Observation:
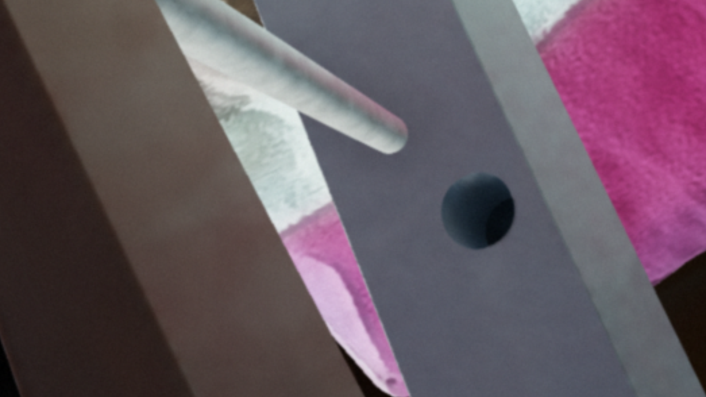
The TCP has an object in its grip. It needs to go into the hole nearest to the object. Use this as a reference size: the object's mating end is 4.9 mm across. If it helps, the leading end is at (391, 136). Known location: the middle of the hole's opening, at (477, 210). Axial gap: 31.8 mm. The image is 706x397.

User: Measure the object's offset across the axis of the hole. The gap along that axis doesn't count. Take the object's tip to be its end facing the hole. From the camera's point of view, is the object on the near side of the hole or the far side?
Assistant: The near side.

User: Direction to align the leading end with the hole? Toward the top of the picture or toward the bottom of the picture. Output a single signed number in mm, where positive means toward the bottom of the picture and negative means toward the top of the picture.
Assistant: +3.7

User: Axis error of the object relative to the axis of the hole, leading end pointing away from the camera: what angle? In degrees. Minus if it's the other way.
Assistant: +10.0

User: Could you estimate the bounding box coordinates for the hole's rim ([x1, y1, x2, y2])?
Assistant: [441, 172, 514, 249]

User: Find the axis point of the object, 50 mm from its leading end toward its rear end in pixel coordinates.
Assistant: (246, 52)

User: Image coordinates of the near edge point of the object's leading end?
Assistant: (408, 144)

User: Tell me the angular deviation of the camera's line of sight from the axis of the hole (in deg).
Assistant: 25.6 degrees

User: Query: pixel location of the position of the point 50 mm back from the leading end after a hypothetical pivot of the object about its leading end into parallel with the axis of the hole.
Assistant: (176, 25)

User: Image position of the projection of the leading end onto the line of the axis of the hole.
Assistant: (373, 160)

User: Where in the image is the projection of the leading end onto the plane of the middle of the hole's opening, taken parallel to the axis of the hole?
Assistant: (493, 188)

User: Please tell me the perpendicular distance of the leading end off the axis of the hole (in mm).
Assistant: 3.8 mm
